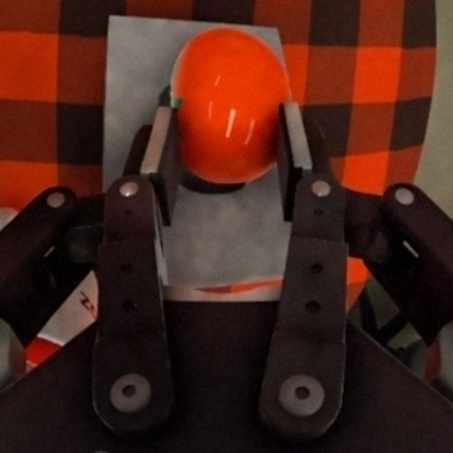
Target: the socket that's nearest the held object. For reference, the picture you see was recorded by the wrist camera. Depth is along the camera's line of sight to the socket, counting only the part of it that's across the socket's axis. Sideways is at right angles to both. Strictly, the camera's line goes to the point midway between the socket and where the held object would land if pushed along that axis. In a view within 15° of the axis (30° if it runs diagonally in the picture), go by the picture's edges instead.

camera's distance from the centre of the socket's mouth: 17.5 cm
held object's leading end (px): (228, 107)

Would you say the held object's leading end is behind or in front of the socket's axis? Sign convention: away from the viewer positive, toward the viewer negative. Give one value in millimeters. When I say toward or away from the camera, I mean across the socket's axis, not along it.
-0.2
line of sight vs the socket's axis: 29°

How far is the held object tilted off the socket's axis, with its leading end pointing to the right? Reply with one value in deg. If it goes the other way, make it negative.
7

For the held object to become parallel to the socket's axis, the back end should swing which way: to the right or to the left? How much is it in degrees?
right, 7°

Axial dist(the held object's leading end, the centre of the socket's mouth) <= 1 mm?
no
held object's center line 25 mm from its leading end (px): (239, 71)

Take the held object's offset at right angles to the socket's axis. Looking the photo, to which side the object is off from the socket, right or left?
Right

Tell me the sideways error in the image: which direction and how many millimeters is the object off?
Right, 2.3 mm
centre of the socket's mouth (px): (213, 120)
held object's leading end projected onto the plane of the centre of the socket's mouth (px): (217, 124)
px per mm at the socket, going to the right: 2.4
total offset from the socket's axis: 2.3 mm
